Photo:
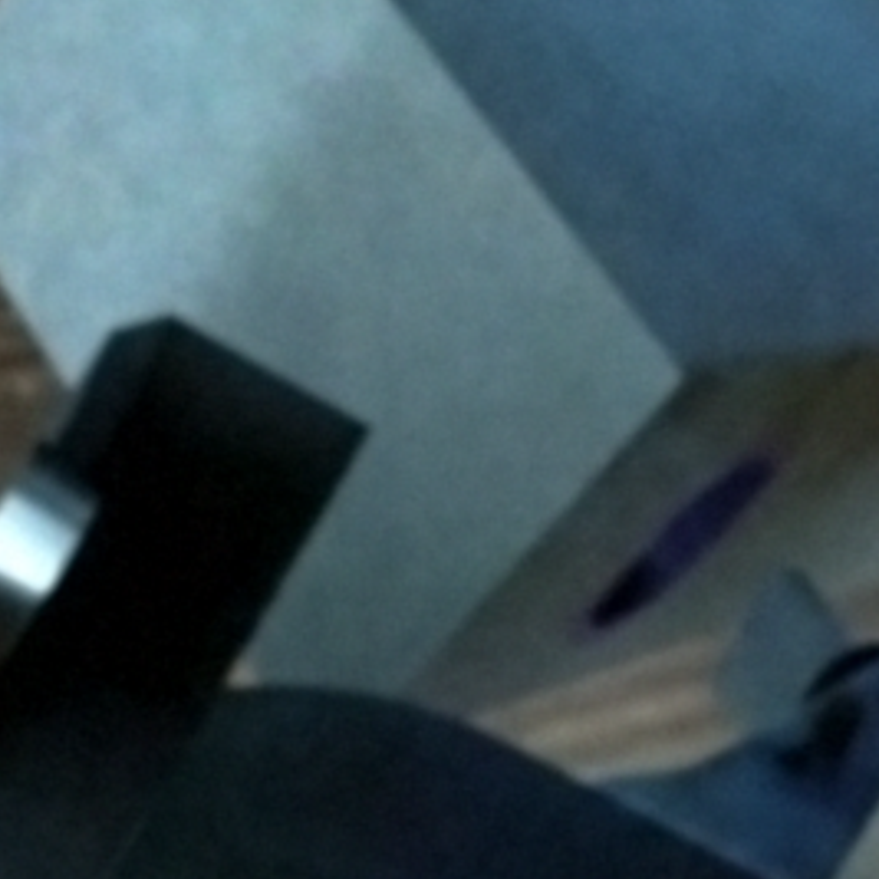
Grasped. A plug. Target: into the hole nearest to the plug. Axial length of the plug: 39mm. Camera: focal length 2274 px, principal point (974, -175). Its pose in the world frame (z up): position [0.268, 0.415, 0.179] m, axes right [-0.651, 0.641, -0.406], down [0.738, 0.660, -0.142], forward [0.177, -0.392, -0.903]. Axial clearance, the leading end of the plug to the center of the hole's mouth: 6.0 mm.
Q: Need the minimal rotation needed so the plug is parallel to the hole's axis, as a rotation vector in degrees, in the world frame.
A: [-23, 0, -11]
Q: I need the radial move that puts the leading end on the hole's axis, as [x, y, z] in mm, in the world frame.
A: [0.1, 0.0, 0.5]
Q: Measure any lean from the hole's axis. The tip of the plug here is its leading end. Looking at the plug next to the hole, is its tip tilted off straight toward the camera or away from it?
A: Its tip is tilted off away from the camera.
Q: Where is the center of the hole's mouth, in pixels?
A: (682, 543)
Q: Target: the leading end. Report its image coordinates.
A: (754, 628)
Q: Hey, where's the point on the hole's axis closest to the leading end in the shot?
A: (749, 631)
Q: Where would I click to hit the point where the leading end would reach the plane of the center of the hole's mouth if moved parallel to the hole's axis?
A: (688, 540)
